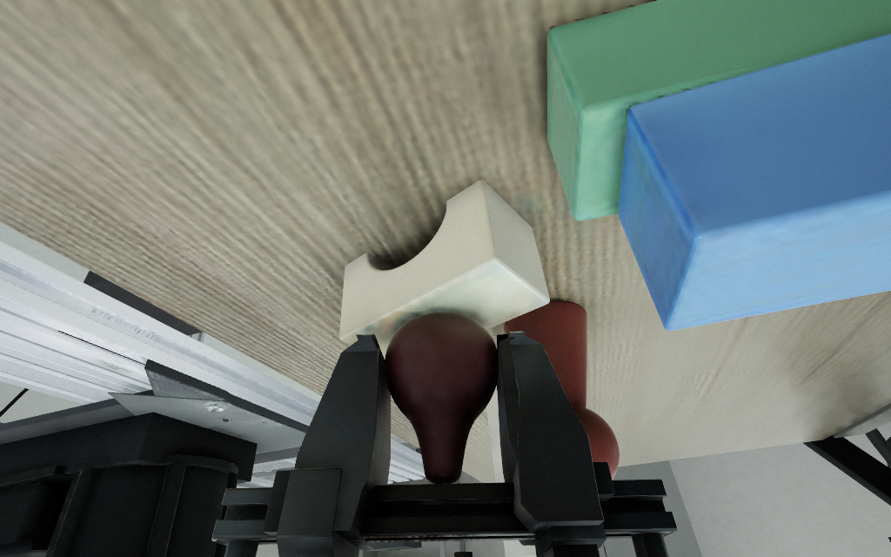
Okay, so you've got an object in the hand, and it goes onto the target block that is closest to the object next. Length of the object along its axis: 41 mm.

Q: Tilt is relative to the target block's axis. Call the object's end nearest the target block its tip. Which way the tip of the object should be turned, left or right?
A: It should be turned to the left.

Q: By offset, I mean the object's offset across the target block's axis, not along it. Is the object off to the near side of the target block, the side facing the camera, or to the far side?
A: far

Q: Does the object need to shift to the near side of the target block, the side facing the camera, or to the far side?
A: near

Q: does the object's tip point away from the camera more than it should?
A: yes

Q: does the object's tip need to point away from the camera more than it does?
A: no

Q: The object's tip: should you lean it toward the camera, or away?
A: toward
